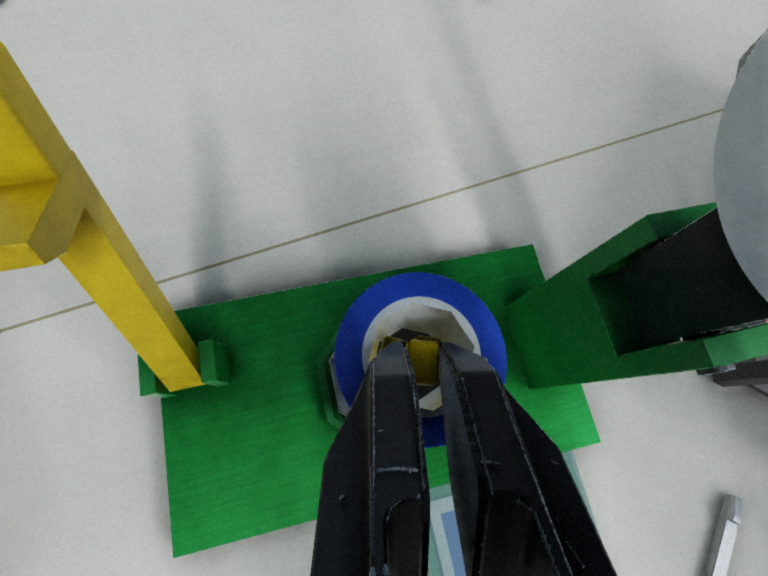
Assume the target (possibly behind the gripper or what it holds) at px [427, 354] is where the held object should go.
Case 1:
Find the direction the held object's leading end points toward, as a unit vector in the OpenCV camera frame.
[0.01, 0.26, 0.97]
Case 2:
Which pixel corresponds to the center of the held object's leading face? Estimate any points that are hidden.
(420, 364)
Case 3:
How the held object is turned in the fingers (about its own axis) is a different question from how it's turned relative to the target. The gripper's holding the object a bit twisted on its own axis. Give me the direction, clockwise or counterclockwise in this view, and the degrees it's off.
Clockwise, 6°
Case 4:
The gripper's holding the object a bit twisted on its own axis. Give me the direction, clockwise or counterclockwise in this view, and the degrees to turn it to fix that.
Counterclockwise, 6°
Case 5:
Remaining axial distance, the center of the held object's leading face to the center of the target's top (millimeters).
Unclear when looking along the axis: probably 2 to 15 mm. A side view would settle it.
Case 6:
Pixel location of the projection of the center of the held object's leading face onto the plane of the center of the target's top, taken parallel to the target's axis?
(415, 367)
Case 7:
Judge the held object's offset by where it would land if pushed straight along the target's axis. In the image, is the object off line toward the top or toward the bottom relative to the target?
Toward the bottom
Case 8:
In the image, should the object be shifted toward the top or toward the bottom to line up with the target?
Toward the top
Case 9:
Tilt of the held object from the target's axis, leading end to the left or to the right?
right
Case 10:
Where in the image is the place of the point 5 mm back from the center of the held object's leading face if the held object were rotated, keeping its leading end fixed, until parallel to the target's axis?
(424, 362)
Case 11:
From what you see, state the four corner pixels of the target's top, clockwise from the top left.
(416, 333), (442, 337), (439, 375), (411, 371)
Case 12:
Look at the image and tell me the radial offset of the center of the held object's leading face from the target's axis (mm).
5.3 mm
